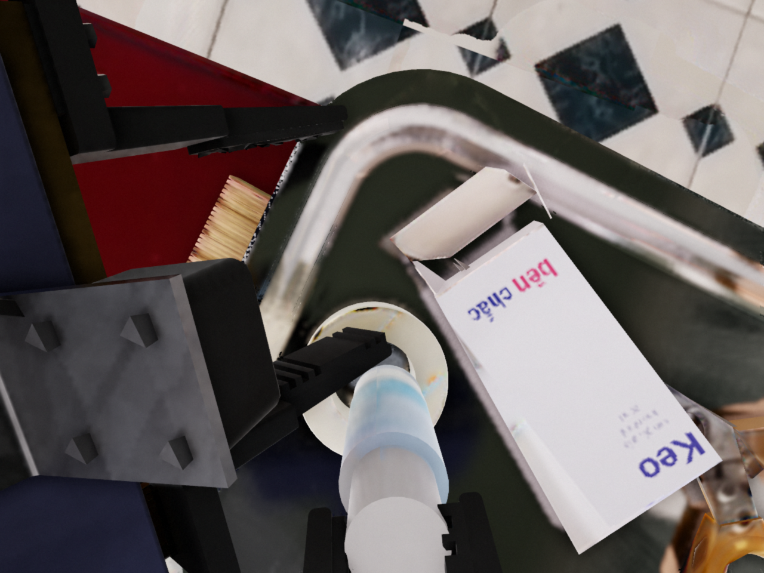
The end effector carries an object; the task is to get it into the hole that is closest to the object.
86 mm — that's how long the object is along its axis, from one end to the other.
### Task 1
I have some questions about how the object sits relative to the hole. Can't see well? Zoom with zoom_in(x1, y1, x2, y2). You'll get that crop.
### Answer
zoom_in(270, 290, 480, 500)
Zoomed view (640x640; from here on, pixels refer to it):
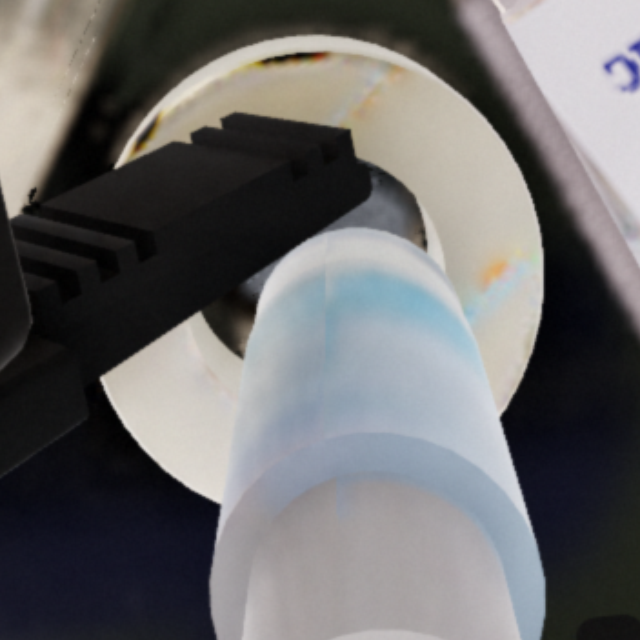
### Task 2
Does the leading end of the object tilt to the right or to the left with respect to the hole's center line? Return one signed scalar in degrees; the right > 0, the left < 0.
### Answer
4
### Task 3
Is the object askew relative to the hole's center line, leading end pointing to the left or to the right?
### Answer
right
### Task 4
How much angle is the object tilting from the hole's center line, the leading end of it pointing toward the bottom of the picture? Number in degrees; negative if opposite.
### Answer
-1
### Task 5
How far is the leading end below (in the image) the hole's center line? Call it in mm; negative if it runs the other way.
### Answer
4.0
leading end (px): [359, 331]
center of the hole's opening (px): [315, 286]
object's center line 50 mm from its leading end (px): [371, 519]
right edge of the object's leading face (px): [465, 330]
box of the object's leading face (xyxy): [255, 228, 464, 433]
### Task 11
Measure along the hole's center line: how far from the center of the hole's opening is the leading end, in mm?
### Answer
Can't tell exactly when looking along the axis: probably 0 to 11 mm. A look from the side would settle it.
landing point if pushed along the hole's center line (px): [357, 324]
